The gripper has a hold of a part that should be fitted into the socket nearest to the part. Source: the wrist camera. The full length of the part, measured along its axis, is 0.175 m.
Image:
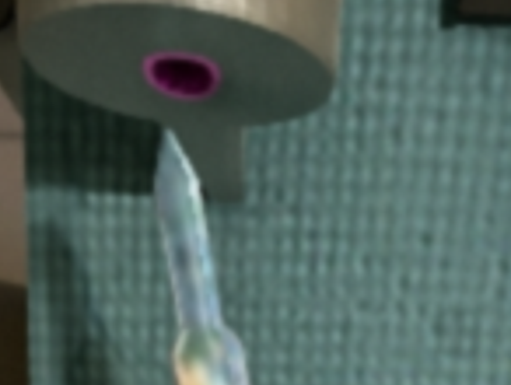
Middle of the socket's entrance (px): (183, 77)
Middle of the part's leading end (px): (165, 130)
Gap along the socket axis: 0.0044 m
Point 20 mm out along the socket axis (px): (180, 288)
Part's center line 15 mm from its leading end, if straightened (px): (164, 283)
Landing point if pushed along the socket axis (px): (165, 83)
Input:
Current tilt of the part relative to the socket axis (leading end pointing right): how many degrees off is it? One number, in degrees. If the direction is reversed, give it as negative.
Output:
-16
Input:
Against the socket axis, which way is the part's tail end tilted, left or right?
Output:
Right
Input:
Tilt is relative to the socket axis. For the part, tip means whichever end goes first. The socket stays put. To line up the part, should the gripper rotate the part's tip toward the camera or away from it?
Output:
Rotate the tip 5° away from the camera.
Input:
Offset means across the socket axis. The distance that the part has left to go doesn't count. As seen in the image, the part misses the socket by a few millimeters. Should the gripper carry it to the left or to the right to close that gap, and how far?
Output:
To the right, 1.8 mm
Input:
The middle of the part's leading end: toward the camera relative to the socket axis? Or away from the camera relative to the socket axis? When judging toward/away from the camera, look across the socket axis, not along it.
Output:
Away
